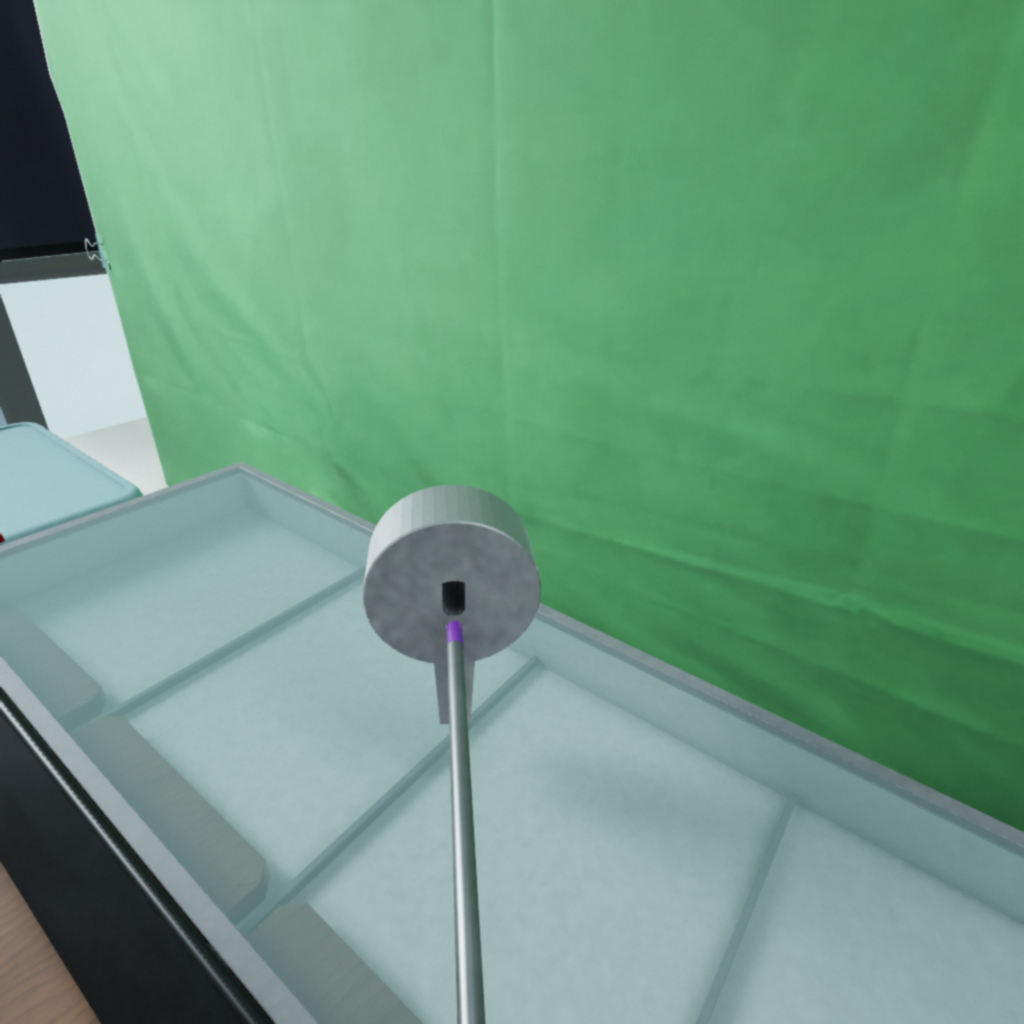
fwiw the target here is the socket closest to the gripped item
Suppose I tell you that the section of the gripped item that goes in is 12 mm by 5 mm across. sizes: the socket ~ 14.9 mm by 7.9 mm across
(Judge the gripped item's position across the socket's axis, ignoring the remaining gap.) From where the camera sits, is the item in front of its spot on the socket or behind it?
behind
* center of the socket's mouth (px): [453, 598]
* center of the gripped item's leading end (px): [455, 633]
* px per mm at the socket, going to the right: 2.9
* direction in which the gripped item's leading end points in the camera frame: [-0.11, -0.49, 0.86]
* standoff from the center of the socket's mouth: 12.2 mm
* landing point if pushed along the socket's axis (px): [454, 610]
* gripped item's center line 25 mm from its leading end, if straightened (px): [458, 687]
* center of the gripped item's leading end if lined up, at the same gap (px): [455, 620]
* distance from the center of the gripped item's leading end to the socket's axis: 5.4 mm
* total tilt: 0.8 degrees
